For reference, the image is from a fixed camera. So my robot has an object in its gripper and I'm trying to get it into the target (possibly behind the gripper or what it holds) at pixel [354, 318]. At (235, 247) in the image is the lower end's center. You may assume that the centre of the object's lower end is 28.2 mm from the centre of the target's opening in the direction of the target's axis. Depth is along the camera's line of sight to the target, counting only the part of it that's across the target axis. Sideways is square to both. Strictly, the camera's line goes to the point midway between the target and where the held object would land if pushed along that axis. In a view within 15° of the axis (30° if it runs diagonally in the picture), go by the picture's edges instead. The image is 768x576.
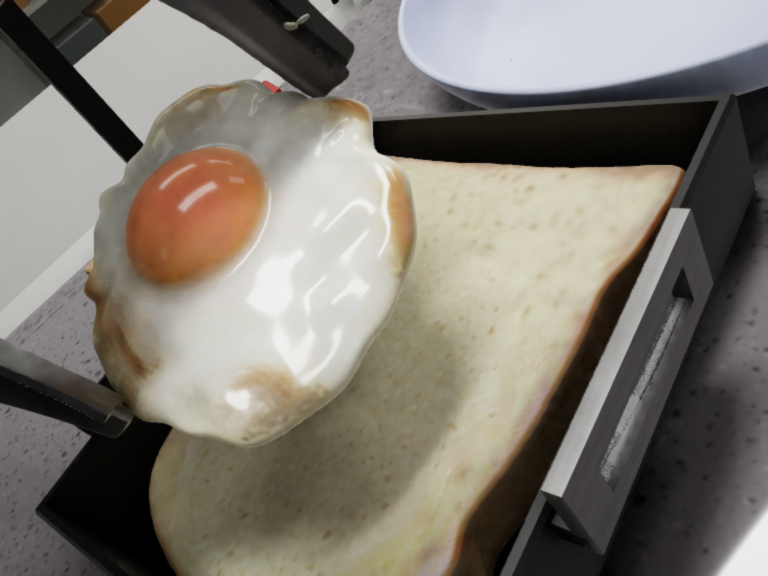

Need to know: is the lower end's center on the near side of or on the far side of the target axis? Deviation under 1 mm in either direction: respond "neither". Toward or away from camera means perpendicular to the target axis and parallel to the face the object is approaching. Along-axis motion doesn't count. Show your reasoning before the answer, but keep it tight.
Lower end at (235, 247), target at (354, 318)
Gap along the axis ≈ 28.2 mm
Pushed straight in, it lands at (299, 317)
Its miss has a component of 37.3 px to the far side
Scale that way ≈ 2.32 px/mm
Offset = 37.3 / 2.32 = 16.1 mm
Answer: far side
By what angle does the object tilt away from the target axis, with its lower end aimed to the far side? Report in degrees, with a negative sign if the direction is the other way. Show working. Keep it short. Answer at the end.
Lower end at (235, 247)
10 mm back along its center line: (211, 225)
If it were straight, that would be at (209, 219)
The difference has a component of 4.5 px to the near side
At about 1.89 px/mm, that's 4.5 / 1.89 = 2.4 mm
Its top leans asin(2.4 / 10) = 14° that way, so its lower end points to the far side
Answer: 14
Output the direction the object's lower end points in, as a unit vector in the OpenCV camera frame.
[0.39, 0.47, 0.79]
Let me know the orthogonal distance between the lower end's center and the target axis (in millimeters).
19.2 mm
